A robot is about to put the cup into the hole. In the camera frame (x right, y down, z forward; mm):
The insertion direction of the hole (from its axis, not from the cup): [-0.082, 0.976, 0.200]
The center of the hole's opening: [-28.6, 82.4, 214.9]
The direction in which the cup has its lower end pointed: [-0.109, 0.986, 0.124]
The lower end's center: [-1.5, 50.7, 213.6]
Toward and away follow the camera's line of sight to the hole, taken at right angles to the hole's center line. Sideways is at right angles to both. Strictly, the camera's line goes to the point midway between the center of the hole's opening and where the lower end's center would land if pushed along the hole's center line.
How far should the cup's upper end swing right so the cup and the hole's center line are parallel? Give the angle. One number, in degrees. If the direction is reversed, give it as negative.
-1.7
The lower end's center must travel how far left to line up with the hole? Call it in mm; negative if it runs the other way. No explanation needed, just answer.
25
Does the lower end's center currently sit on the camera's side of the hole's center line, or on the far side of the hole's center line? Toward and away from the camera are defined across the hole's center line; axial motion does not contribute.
far side
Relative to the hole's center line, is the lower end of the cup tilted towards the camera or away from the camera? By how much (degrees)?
4.3 degrees towards
